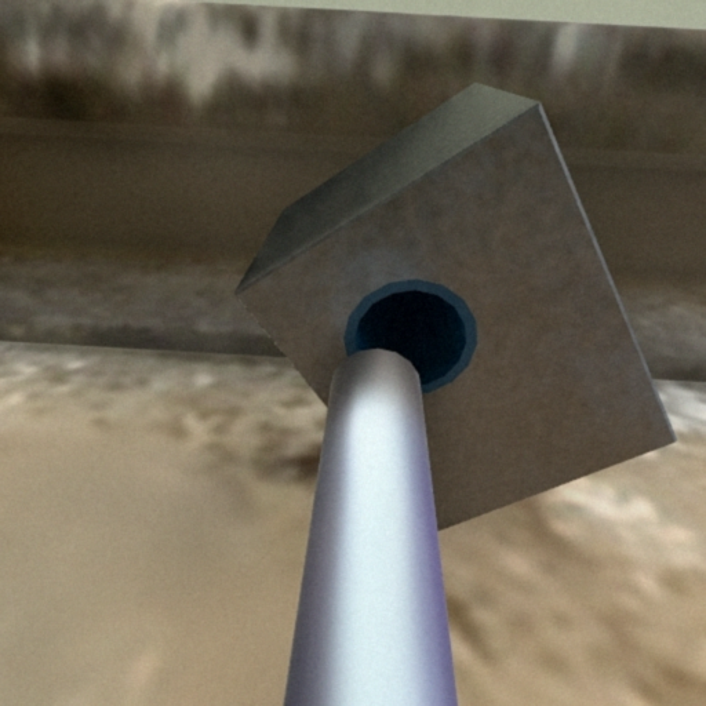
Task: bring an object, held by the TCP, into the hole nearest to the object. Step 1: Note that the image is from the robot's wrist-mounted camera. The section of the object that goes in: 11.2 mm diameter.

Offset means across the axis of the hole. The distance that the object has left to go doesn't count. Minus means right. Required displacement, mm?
-5 mm
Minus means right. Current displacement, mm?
5 mm
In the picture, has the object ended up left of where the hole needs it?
Yes
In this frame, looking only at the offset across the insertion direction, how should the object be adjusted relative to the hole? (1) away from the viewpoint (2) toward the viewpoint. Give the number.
1
